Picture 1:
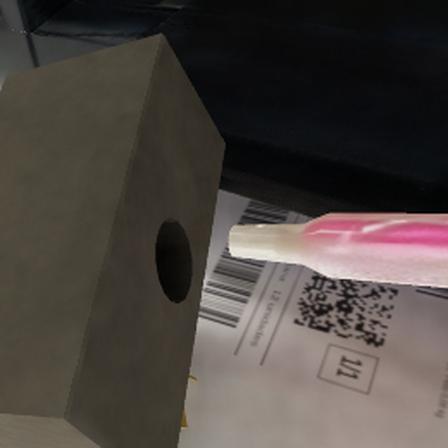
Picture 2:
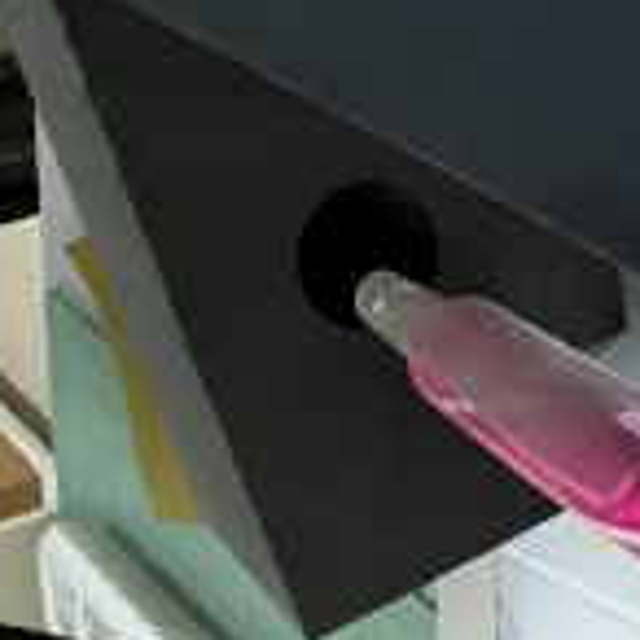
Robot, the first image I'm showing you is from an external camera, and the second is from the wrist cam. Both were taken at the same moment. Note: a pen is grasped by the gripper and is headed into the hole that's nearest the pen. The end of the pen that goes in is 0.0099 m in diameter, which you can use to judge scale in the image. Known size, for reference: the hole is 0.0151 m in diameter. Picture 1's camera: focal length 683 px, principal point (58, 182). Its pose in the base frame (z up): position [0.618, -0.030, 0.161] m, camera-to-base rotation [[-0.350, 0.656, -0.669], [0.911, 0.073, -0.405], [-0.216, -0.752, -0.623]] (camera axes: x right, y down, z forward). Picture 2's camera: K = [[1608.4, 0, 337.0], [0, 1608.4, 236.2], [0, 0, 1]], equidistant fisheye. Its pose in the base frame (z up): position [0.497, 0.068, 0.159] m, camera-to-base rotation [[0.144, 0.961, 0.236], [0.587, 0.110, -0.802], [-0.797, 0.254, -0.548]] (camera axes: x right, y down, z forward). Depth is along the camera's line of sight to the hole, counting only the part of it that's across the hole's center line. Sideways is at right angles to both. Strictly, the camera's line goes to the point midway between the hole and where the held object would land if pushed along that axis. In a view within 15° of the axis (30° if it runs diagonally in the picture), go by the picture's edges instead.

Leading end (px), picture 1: (234, 241)
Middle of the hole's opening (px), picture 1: (174, 260)
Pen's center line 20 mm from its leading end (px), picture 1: (362, 246)
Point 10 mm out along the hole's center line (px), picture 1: (227, 256)
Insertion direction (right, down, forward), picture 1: [-0.82, 0.13, 0.56]
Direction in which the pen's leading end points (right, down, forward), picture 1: [-0.80, 0.01, 0.60]
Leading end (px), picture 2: (380, 296)
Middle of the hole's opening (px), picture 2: (369, 256)
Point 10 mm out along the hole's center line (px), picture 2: (408, 276)
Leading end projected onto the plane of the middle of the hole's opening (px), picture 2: (332, 270)
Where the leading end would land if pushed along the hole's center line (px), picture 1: (165, 246)
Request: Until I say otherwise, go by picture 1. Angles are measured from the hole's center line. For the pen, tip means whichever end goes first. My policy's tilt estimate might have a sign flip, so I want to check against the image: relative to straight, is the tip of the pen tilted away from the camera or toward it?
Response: The tip is tilted away from the camera.
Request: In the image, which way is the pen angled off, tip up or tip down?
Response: Tip up
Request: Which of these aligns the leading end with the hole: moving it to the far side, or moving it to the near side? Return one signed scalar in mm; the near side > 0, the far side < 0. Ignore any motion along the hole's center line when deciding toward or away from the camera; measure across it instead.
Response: -3.2
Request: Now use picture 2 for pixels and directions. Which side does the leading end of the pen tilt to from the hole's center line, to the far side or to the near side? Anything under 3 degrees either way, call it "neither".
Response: Near side
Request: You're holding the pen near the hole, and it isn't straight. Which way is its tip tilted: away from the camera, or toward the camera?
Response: toward
